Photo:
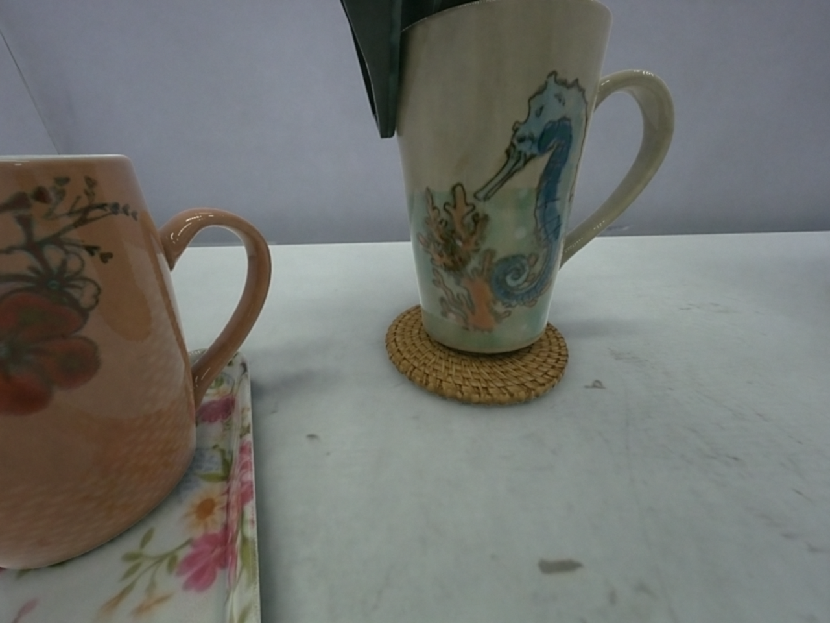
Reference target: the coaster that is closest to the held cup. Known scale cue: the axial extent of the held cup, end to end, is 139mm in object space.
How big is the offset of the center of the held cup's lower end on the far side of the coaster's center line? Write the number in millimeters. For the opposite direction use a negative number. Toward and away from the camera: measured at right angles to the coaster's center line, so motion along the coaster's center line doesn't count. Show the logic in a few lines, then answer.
Lower end at (481, 320), coaster at (475, 333)
Gap along the axis ≈ 3.0 mm
Pushed straight on, it lands at (481, 324)
Its miss has a component of 9.0 px farther from the camera
Scale that way ≈ 0.81 px/mm
Offset = 9.0 / 0.81 = 11.1 mm
Final answer: 11.1
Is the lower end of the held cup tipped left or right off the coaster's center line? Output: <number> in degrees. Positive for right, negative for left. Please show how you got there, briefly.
Lower end at (481, 320)
50 mm back along its center line: (484, 243)
If it were straight, that would be at (490, 244)
The difference has a component of 6.6 px left
At about 1.8 px/mm, that's 6.6 / 1.8 = 3.7 mm
Its upper end leans asin(3.7 / 50) = 4° that way, so its lower end points right
Final answer: 4
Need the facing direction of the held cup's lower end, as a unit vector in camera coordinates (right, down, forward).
[0.07, 0.90, 0.44]
